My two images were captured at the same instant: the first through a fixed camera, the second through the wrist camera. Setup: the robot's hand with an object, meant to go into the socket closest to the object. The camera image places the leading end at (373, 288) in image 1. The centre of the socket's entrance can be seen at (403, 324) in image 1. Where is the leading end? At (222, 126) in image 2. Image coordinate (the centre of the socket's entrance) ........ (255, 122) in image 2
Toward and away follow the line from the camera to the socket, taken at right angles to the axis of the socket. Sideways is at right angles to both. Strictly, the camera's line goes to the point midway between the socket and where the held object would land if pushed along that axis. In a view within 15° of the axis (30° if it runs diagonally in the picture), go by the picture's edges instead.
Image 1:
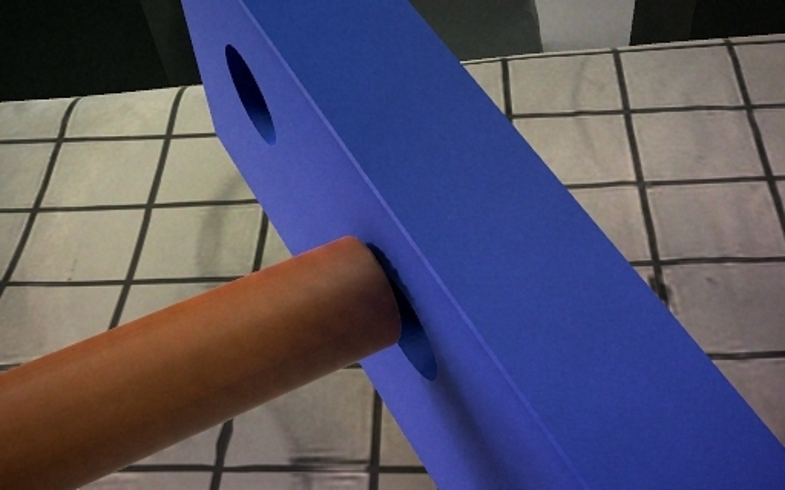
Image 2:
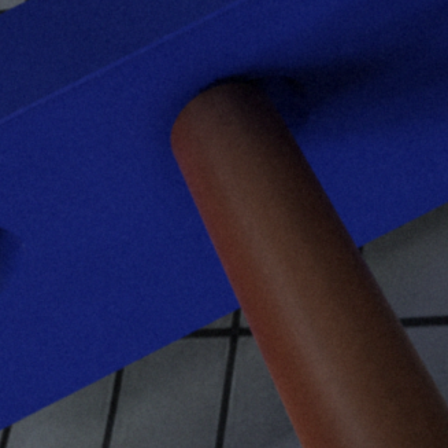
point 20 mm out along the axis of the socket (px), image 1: (324, 367)
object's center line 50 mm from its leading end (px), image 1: (153, 382)
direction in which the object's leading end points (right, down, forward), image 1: [0.87, -0.36, 0.35]
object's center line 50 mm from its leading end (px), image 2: (299, 277)
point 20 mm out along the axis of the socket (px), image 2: (289, 180)
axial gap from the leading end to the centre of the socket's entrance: 3.0 mm
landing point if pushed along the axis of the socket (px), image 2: (218, 118)
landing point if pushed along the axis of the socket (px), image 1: (385, 282)

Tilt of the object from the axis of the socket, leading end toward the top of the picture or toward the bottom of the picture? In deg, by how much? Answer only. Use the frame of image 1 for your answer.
down, 4°

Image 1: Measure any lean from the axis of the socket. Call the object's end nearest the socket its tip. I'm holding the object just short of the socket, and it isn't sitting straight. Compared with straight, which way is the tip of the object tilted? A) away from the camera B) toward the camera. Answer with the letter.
A

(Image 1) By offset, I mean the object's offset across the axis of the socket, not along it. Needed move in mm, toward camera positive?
-3.5 mm
